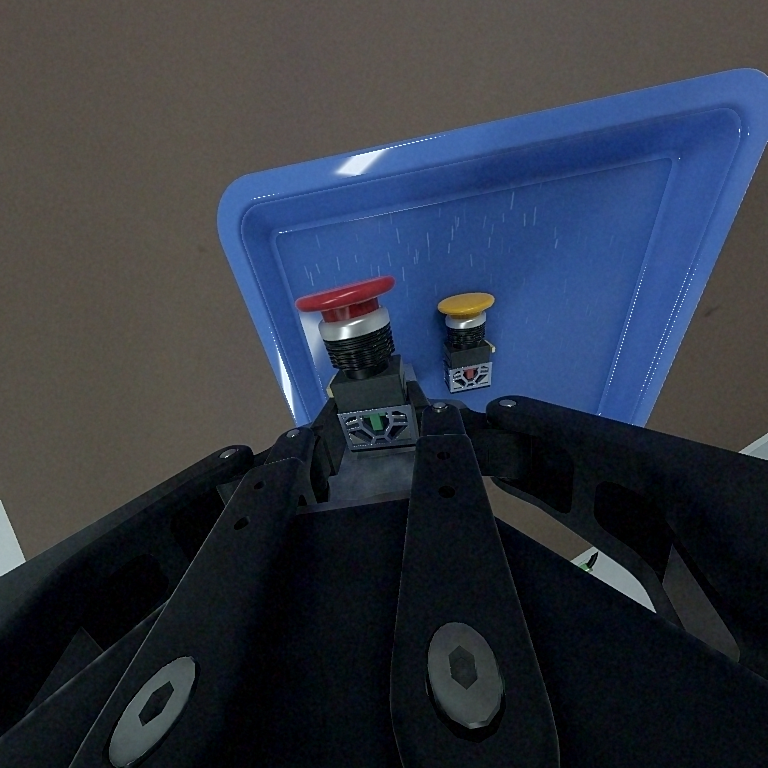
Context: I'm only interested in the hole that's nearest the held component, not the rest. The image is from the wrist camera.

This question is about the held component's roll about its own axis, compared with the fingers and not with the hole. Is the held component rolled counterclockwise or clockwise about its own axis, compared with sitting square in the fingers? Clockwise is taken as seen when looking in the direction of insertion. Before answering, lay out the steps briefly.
Across its leading end, its midline runs from [355, 438] to [418, 432]
Square in the fingers, that would run from [355, 441] to [417, 429]
So it's rolled about 8° clockwise
=> clockwise

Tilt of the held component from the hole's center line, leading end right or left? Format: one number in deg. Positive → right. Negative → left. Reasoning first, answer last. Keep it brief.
Leading end at [386, 435]
50 mm back along its center line: [362, 350]
If it were straight, that would be at [363, 349]
The difference has a component of 1.6 px left
At about 2.24 px/mm, that's 1.6 / 2.24 = 0.7 mm
Its tail end leans asin(0.7 / 50) = 1° that way, so its leading end points right
=> 1

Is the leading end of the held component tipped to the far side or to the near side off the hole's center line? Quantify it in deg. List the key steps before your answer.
Leading end at [386, 435]
50 mm back along its center line: [362, 350]
If it were straight, that would be at [363, 349]
The difference has a component of 0.7 px to the near side
At about 0.62 px/mm, that's 0.7 / 0.62 = 1.1 mm
Its tail end leans asin(1.1 / 50) = 1° that way, so its leading end points to the far side
=> far side, 1 degree

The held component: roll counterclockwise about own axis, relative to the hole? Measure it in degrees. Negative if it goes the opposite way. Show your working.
Across its leading end, its midline runs from [355, 438] to [418, 432]
Matched to the hole, that would run from [355, 441] to [417, 429]
So it's rolled about 6° clockwise
=> -6

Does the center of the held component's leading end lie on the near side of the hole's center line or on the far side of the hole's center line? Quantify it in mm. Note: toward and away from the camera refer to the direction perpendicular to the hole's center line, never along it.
far side, 1.7 mm

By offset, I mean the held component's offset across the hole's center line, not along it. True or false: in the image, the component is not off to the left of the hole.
True

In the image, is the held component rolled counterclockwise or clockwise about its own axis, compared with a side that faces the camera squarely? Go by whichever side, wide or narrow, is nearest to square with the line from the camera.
clockwise
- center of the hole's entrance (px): [383, 439]
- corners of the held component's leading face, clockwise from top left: [359, 426], [417, 419], [419, 446], [351, 453]
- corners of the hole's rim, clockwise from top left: [353, 431], [413, 420], [419, 449], [348, 461]
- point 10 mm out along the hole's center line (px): [379, 424]
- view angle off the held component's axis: 50 degrees
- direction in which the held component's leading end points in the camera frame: [0.22, 0.86, 0.45]
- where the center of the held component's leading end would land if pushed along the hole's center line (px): [386, 436]
